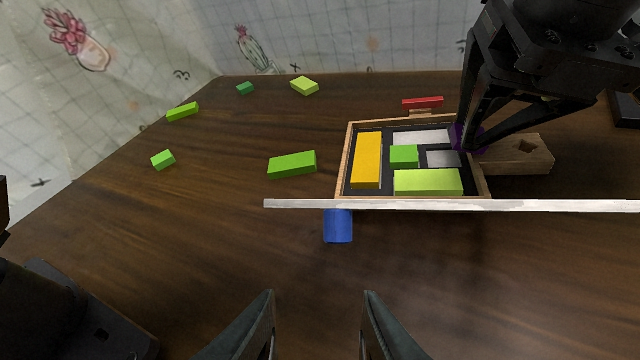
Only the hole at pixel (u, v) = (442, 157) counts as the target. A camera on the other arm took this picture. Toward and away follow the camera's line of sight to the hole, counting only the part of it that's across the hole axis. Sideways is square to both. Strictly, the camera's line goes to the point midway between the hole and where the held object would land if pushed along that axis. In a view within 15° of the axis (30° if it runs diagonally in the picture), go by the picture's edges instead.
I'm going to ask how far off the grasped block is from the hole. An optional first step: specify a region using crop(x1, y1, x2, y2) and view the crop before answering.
crop(400, 80, 530, 210)
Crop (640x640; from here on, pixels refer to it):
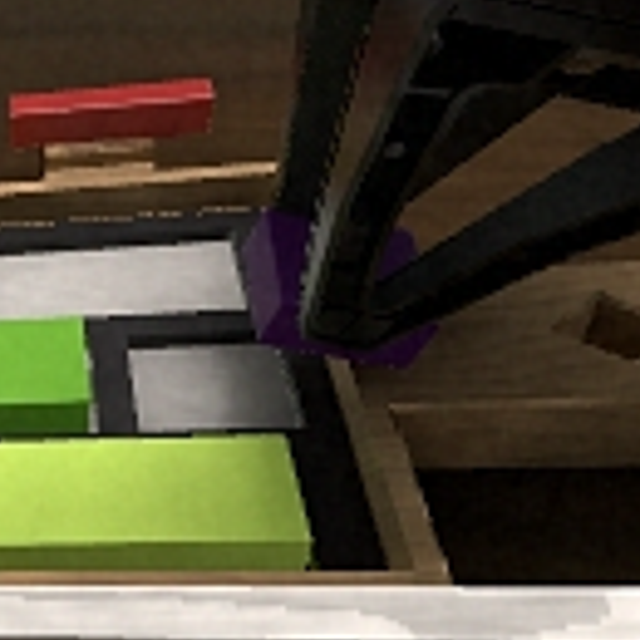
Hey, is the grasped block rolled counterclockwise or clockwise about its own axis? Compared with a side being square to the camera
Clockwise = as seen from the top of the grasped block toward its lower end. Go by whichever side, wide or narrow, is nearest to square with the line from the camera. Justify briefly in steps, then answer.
Across its lower end, its midline runs from (247, 295) to (394, 319)
Square to the camera, that would run from (252, 274) to (391, 342)
So it's rolled about 28° counterclockwise
Answer: counterclockwise
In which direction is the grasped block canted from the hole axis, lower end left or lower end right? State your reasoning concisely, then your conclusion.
Lower end at (320, 307)
10 mm back along its center line: (347, 269)
If it were straight, that would be at (330, 264)
The difference has a component of 17.8 px right
At about 6.16 px/mm, that's 17.8 / 6.16 = 2.9 mm
Its top leans asin(2.9 / 10) = 17° that way, so its lower end points left
Answer: left
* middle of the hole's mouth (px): (211, 379)
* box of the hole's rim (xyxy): [125, 328, 307, 431]
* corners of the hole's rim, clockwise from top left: (125, 336), (280, 328), (307, 427), (139, 431)
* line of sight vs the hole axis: 49°
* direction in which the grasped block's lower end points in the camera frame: [-0.04, 0.60, 0.80]
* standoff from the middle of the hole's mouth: 15.8 mm
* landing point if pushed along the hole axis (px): (307, 371)
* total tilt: 17°
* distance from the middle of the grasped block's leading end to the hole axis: 17.7 mm
